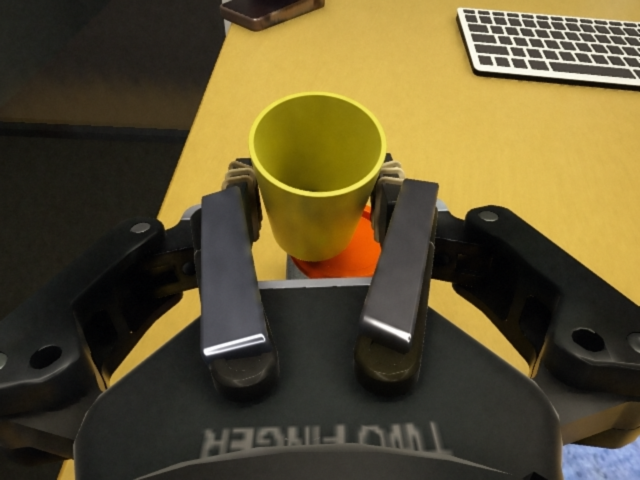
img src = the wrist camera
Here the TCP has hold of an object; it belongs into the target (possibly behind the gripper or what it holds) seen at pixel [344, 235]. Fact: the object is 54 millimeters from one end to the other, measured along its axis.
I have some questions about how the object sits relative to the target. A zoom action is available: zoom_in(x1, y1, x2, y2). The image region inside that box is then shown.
zoom_in(220, 30, 530, 340)
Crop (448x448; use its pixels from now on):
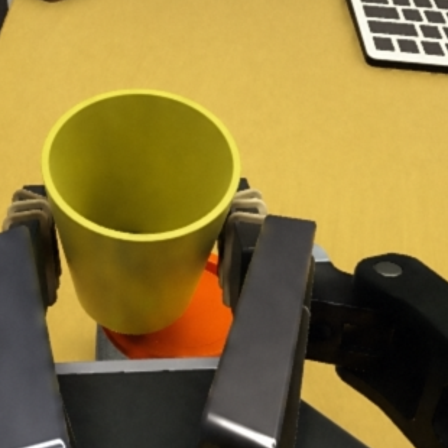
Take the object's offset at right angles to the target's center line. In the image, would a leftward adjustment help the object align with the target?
No
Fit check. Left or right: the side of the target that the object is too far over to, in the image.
Left
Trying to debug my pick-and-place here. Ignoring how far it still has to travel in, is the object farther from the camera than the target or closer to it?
Closer
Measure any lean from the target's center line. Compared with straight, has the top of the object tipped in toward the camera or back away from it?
It has tipped 13 degrees in toward the camera.
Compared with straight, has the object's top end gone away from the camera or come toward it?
Toward
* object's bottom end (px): (134, 281)
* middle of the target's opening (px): (180, 296)
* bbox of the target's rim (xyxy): [119, 254, 242, 345]
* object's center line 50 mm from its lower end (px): (140, 169)
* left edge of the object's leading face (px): (75, 275)
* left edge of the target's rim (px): (117, 290)
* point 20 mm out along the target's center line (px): (187, 250)
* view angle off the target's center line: 43 degrees
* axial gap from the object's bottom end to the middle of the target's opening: 8 mm
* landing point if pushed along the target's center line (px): (133, 299)
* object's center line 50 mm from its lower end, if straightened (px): (143, 137)
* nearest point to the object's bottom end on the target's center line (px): (183, 279)
